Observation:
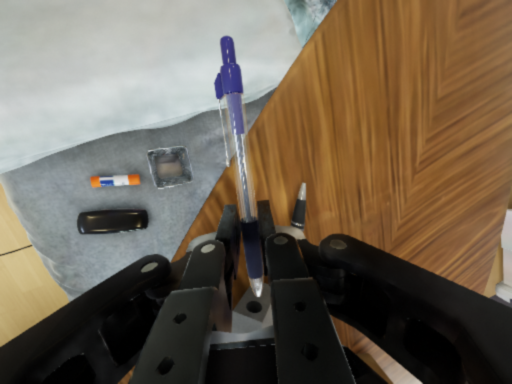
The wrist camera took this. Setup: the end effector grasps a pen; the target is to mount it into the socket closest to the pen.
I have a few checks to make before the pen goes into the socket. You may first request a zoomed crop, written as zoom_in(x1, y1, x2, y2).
zoom_in(210, 230, 330, 350)
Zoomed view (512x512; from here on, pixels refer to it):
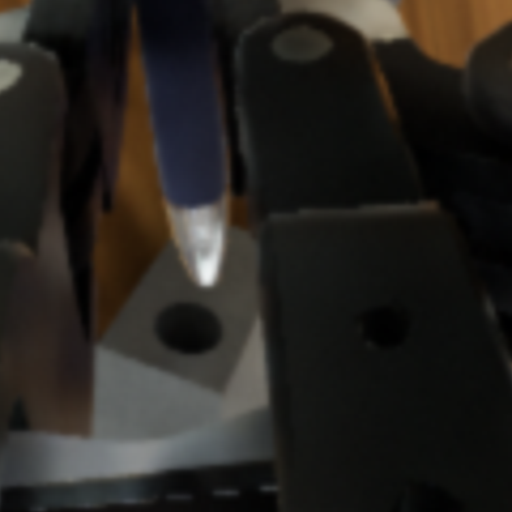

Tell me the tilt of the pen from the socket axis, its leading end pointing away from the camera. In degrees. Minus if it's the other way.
10

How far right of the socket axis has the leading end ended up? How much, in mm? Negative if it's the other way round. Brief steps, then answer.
Leading end at (206,276), socket at (188,327)
Gap along the axis ≈ 11.3 mm
Pushed straight in, it lands at (199,340)
Its miss has a component of 12.5 px right
Scale that way ≈ 6.34 px/mm
Offset = 12.5 / 6.34 = 2.0 mm
=> 2.0

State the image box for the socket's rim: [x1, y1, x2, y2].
[153, 302, 223, 354]

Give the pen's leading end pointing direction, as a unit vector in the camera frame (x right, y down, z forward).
[0.10, 0.94, 0.33]

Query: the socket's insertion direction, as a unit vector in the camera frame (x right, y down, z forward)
[-0.09, 0.98, 0.17]

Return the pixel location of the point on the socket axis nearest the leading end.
(194,264)

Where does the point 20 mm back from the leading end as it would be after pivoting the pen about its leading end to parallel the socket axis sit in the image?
(218,157)
